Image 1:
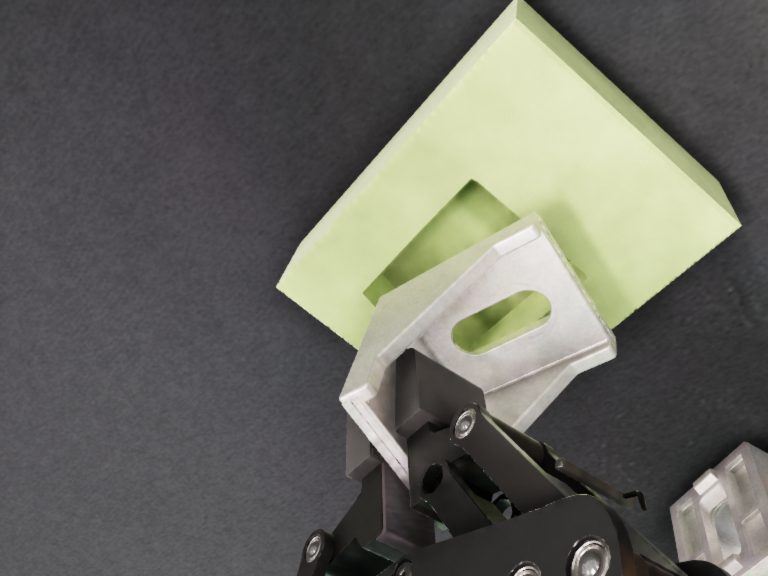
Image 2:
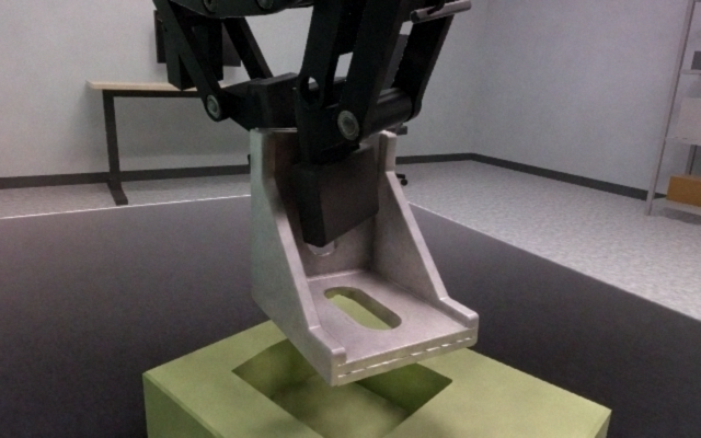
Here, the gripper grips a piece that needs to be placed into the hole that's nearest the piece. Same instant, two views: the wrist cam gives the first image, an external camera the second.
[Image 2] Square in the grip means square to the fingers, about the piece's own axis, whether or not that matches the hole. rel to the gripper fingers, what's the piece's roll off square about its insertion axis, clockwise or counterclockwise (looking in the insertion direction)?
clockwise

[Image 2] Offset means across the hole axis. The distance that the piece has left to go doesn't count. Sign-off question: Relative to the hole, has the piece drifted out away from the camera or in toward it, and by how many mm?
In toward the camera, 6.7 mm

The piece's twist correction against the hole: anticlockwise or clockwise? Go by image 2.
The twist correction is anticlockwise.

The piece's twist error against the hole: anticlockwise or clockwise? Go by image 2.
The twist error is clockwise.

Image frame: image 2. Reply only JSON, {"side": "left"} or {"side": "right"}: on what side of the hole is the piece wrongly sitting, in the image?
{"side": "right"}

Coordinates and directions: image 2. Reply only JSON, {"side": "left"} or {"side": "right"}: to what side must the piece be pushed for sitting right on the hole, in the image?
{"side": "left"}

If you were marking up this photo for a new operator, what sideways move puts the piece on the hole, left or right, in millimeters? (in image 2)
Left, 3.1 mm
